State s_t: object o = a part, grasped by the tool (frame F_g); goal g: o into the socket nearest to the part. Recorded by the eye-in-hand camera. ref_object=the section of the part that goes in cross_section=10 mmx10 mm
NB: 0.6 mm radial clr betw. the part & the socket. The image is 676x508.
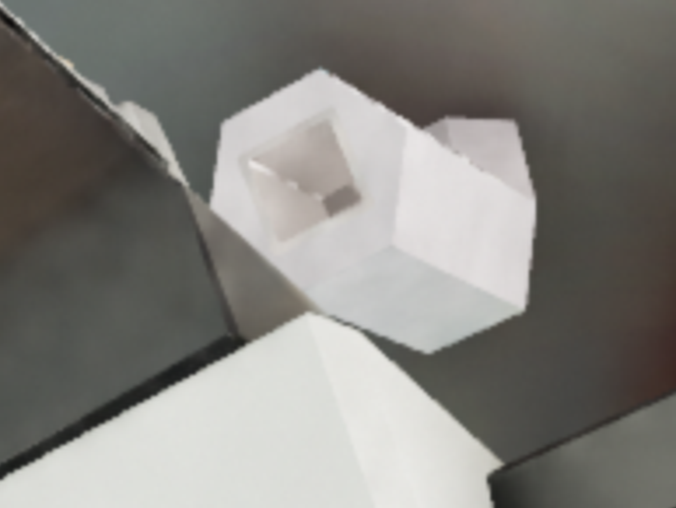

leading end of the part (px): (148, 188)
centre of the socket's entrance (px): (303, 180)
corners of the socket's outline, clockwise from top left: (247, 161), (328, 117), (363, 201), (279, 244)
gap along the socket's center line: 3.48 cm
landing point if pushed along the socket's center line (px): (305, 257)
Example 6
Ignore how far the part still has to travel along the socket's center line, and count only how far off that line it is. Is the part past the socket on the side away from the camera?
No
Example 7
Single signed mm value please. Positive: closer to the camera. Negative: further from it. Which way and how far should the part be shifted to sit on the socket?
-4.5
